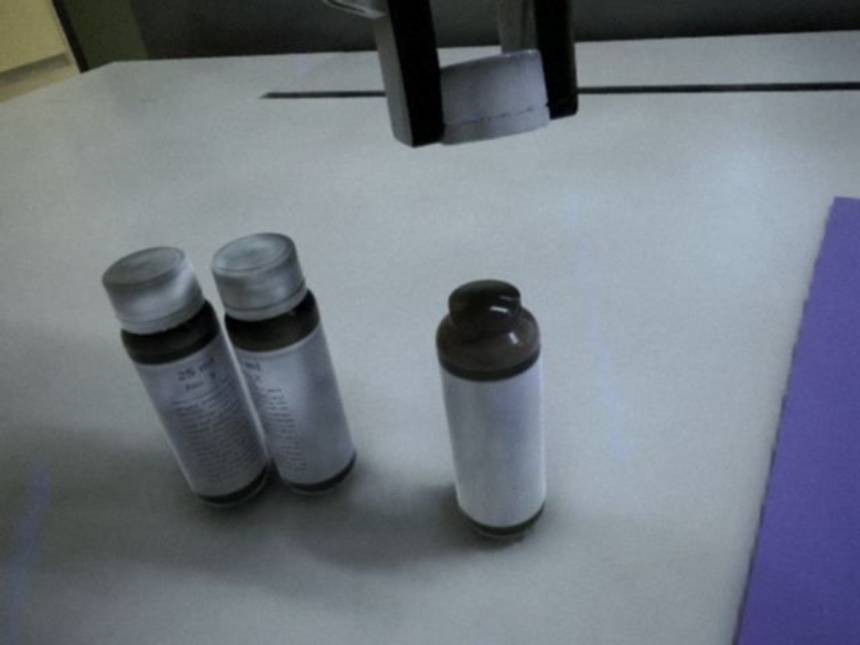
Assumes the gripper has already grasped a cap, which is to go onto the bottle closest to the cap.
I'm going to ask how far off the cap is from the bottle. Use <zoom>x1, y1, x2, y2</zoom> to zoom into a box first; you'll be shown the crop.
<zoom>350, 0, 750, 400</zoom>
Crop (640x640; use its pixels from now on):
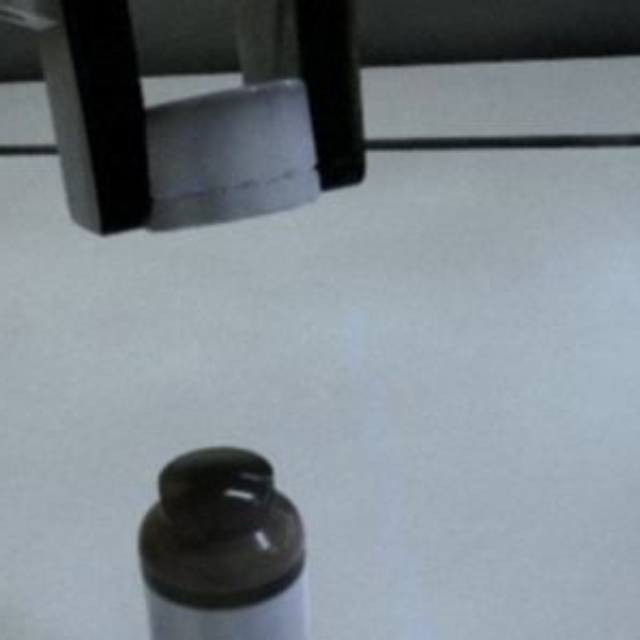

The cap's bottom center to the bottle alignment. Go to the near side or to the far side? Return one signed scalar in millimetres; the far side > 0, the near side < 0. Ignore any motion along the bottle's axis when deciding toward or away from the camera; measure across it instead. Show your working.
Bottom at [231, 215], bottle at [215, 476]
Gap along the axis ≈ 36.1 mm
Pushed straight on, it lands at [247, 470]
Its miss has a component of 3.3 px to the far side
Scale that way ≈ 3.85 px/mm
Offset = 3.3 / 3.85 = 0.9 mm
So: -0.9

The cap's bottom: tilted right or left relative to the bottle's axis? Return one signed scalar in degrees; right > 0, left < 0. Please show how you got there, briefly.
Bottom at [231, 215]
10 mm back along its center line: [218, 127]
If it were straight, that would be at [225, 129]
The difference has a component of 7.1 px left
At about 8.74 px/mm, that's 7.1 / 8.74 = 0.8 mm
Its upper end leans asin(0.8 / 10) = 5° that way, so its bottom points right
So: 5

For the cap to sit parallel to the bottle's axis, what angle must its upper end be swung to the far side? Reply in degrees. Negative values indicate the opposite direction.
-15
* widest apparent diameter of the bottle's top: 117 px
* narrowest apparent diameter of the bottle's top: 62 px
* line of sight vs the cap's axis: 86°
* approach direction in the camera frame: [0.12, 0.82, 0.56]
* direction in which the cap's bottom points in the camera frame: [0.18, 0.93, 0.32]
